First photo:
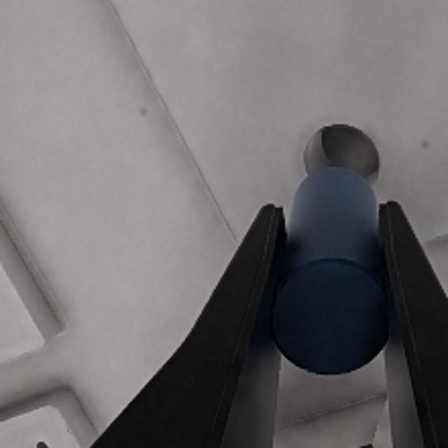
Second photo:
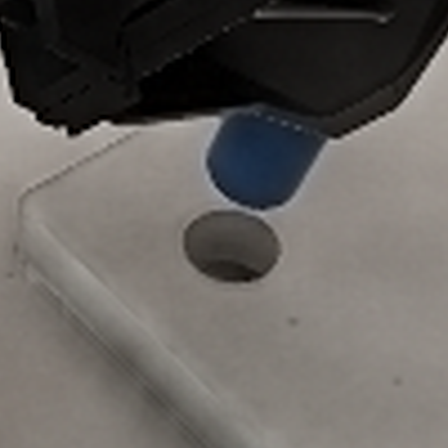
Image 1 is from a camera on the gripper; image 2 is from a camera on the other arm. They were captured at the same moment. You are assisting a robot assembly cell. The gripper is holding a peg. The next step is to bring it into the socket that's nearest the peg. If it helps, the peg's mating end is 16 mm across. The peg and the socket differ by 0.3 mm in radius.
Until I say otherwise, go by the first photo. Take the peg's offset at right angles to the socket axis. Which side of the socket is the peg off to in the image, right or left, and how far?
Right, 5.1 mm
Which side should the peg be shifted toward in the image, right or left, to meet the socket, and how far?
Left, 5.1 mm
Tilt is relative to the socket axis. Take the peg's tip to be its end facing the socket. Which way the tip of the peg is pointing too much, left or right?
It points too much to the left.
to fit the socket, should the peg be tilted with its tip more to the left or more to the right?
right
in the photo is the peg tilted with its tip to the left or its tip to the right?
left
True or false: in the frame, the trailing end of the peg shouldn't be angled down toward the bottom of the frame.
False
